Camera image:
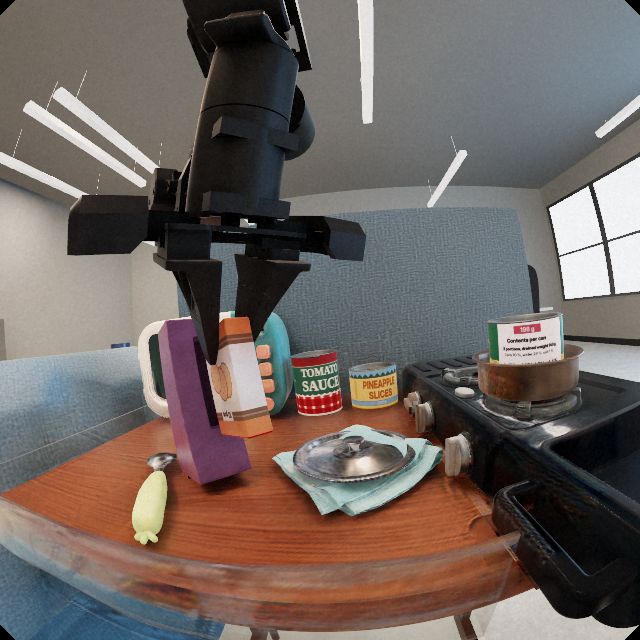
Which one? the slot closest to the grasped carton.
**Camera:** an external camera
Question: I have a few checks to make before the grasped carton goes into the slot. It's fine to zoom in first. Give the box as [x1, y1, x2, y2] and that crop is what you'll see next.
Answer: [140, 280, 360, 500]
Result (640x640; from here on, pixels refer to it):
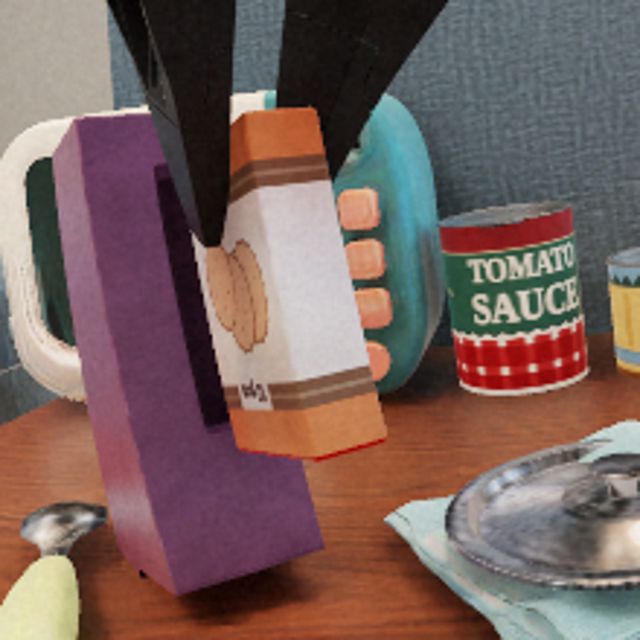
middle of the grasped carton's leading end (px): (237, 303)
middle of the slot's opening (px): (209, 294)
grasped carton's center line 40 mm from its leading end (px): (297, 284)
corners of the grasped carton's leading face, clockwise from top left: (179, 167), (242, 161), (300, 436), (237, 452)
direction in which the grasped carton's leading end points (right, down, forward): [-0.59, 0.29, 0.75]
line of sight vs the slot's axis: 19°
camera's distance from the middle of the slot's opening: 24.3 cm
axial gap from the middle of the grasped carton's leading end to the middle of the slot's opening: 19 mm
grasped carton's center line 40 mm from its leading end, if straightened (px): (301, 285)
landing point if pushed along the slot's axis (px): (213, 310)

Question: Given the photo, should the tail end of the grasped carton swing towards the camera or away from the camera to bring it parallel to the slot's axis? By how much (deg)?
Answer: away, 1°

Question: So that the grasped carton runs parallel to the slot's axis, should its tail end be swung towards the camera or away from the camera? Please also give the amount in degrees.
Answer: away, 1°

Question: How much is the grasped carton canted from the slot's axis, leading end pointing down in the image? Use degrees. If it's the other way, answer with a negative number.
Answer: 1

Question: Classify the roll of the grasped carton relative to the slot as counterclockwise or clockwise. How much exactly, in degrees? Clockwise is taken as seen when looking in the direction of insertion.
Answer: clockwise, 1°
